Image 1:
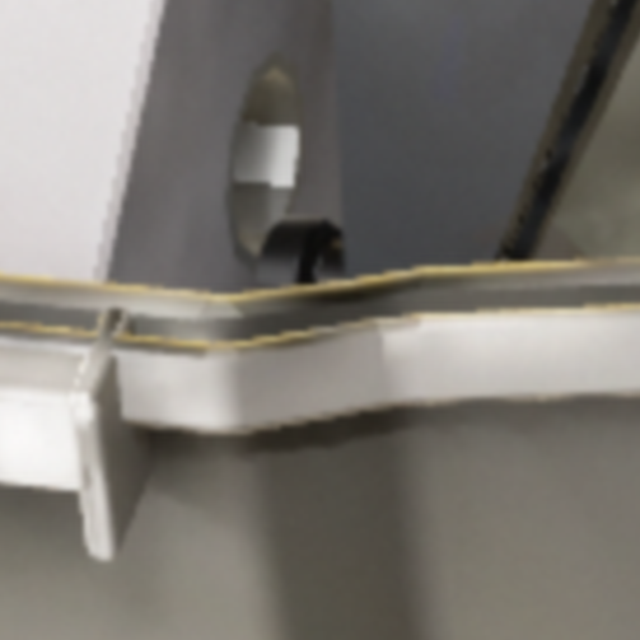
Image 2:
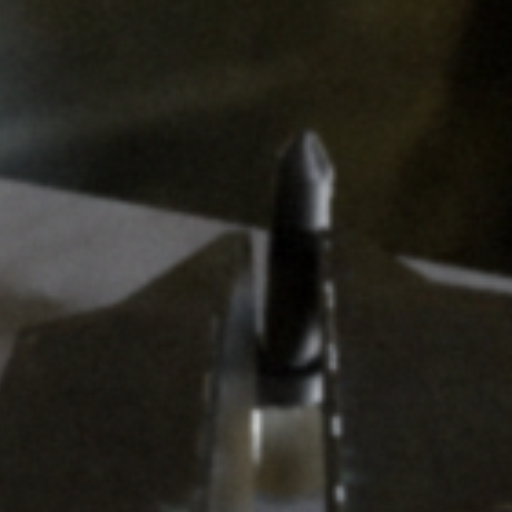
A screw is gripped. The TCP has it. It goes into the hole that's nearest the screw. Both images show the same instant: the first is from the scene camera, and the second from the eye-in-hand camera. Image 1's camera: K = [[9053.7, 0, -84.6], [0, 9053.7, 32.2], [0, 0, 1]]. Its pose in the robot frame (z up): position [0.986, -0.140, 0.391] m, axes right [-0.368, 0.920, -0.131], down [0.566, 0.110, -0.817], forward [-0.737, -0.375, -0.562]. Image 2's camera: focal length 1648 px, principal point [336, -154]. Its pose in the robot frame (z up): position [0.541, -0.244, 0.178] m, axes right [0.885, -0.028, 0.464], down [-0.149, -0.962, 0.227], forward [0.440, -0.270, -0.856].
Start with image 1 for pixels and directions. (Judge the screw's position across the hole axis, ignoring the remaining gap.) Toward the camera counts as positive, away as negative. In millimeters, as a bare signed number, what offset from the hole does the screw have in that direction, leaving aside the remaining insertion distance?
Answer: -1.6

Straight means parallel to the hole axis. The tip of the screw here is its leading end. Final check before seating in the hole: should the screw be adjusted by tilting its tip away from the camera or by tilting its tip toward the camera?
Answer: It should be adjusted by tilting its tip 6° toward the camera.

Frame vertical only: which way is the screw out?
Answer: Toward the bottom

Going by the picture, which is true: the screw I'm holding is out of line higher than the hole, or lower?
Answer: lower

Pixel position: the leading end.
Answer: [279, 272]

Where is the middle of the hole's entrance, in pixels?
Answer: [265, 161]

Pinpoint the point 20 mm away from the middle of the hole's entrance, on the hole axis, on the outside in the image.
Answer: [584, 201]

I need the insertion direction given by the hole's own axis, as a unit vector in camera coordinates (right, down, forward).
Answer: [-0.92, -0.11, 0.37]

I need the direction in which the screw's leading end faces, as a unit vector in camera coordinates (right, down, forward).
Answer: [-0.88, -0.12, 0.46]

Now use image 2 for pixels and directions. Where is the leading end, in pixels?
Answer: [287, 383]

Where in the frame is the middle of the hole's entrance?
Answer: [291, 448]

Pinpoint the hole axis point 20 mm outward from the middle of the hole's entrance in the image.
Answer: [281, 209]

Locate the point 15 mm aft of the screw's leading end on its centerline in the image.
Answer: [299, 213]

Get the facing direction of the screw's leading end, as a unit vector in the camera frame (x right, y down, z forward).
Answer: [-0.07, 0.96, 0.28]

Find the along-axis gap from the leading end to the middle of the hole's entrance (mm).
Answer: 1.2

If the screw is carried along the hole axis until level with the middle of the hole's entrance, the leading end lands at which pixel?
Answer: [287, 396]

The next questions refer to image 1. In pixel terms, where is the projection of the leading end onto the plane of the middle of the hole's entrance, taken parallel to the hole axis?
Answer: [261, 270]

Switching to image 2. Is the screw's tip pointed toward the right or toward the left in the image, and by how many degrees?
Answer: Toward the left, 6°

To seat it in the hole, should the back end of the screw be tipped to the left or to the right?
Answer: left
